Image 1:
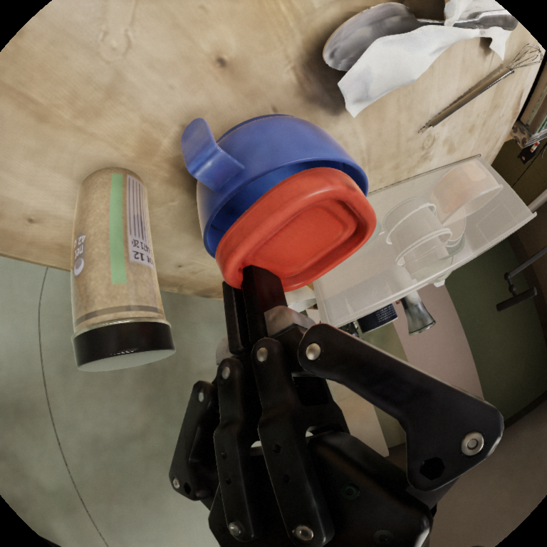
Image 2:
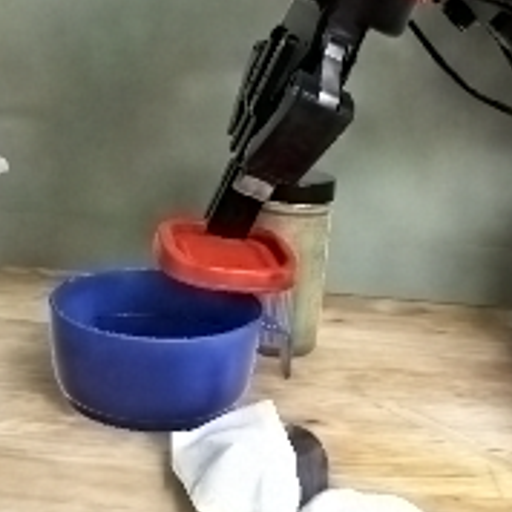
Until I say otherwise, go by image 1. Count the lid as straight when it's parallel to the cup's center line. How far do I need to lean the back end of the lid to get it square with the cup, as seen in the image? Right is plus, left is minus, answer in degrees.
-4°
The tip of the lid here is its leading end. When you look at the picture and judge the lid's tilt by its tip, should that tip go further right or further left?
The tip should go further right.
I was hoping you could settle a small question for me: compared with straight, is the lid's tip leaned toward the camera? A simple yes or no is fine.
No
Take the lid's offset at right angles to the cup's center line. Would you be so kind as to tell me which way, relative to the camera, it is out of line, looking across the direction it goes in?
Toward the camera
